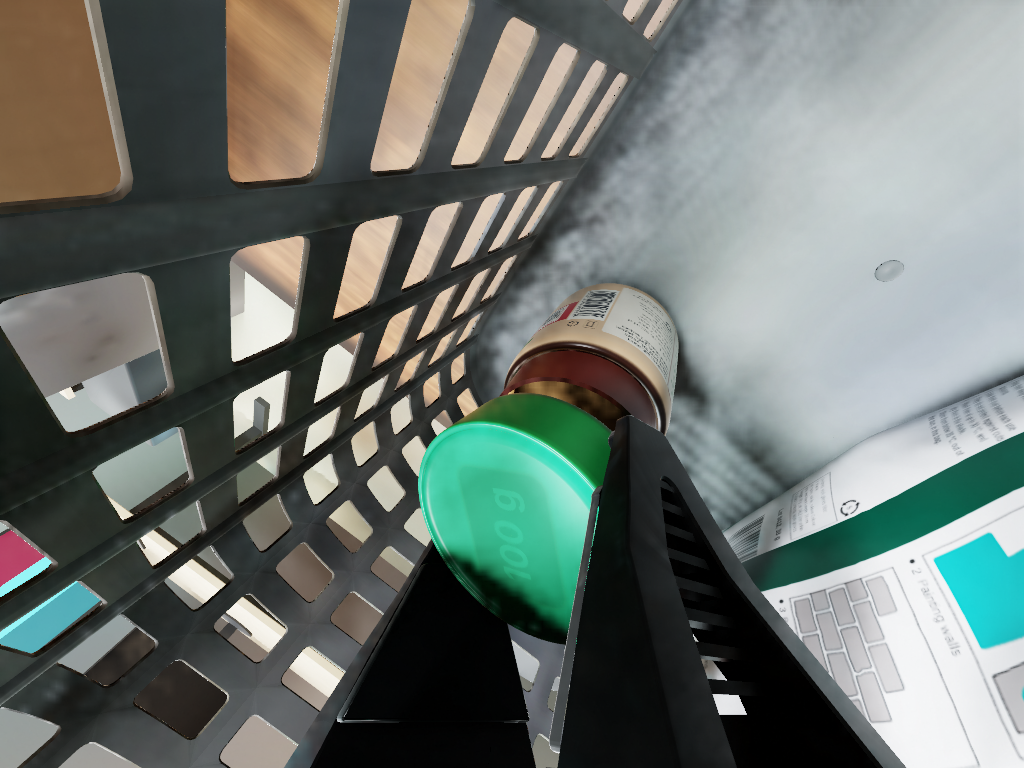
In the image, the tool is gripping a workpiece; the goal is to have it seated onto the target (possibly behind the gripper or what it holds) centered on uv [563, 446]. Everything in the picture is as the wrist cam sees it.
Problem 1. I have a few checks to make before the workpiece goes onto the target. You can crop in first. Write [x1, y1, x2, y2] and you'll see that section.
[410, 280, 820, 690]
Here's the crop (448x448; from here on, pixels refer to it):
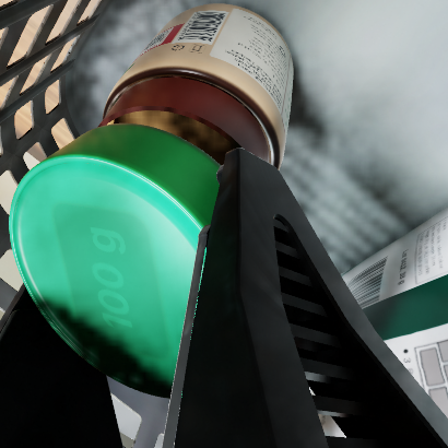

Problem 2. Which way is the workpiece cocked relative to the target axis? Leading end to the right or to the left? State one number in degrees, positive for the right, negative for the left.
12

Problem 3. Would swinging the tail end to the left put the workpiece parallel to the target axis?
No

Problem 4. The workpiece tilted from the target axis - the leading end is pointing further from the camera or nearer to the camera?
Further

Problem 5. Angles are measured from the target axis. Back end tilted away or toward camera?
toward

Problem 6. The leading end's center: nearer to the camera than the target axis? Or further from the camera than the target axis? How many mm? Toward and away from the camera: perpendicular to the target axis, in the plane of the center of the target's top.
Nearer, 3 mm

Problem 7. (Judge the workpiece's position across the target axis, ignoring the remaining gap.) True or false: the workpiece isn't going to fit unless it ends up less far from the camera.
False

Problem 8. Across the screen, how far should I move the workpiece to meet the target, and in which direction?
1 mm to the left

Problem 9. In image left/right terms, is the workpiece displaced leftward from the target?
No

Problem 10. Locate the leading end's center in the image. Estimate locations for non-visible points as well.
(146, 237)

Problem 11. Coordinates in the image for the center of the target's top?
(168, 181)

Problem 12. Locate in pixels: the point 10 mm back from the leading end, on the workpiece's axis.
(128, 258)

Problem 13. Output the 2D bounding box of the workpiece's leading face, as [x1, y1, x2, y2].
[52, 123, 271, 342]

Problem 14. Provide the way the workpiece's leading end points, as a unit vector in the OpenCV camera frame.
[0.53, -0.31, 0.79]

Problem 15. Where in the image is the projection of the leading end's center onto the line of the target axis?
(141, 241)

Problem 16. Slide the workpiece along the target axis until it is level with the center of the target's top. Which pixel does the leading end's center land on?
(172, 177)
